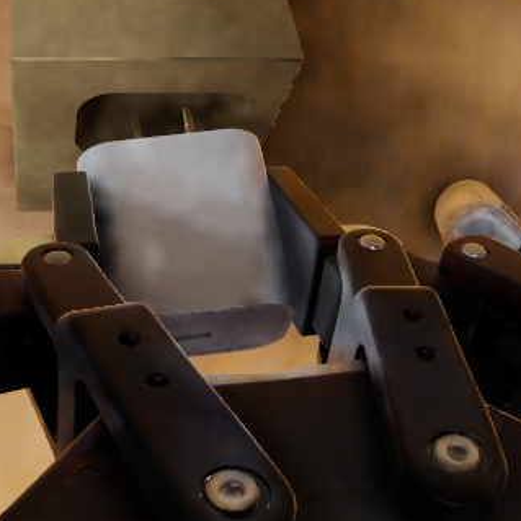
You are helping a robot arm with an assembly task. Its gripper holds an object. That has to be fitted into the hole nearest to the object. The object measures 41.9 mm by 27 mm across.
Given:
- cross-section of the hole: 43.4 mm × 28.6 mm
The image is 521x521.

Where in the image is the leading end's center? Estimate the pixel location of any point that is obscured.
(160, 113)

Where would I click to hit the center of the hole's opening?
(161, 126)

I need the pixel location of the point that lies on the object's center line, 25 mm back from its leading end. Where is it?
(173, 200)

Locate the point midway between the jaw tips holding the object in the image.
(168, 206)

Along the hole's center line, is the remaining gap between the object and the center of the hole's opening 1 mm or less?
yes

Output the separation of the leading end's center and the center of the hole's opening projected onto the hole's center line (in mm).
0.4

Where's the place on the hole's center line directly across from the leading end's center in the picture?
(161, 127)

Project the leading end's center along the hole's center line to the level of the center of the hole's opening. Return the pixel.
(160, 112)

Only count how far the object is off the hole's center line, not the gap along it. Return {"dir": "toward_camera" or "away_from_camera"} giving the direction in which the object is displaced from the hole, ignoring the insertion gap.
{"dir": "toward_camera"}

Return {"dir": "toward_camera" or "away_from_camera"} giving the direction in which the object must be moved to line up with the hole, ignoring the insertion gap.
{"dir": "away_from_camera"}

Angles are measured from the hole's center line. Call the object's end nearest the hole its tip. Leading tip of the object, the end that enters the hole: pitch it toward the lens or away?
Toward the lens

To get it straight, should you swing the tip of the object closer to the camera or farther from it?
closer

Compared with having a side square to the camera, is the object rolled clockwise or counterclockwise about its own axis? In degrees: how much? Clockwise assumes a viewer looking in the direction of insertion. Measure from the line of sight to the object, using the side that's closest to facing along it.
4 degrees clockwise

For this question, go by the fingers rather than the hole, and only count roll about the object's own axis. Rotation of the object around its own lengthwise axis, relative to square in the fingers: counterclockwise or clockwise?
counterclockwise

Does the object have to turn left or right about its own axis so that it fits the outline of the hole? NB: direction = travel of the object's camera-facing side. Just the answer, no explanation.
right

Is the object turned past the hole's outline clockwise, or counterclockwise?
counterclockwise

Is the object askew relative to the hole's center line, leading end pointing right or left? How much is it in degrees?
1 degree left

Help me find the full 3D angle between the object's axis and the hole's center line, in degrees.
4
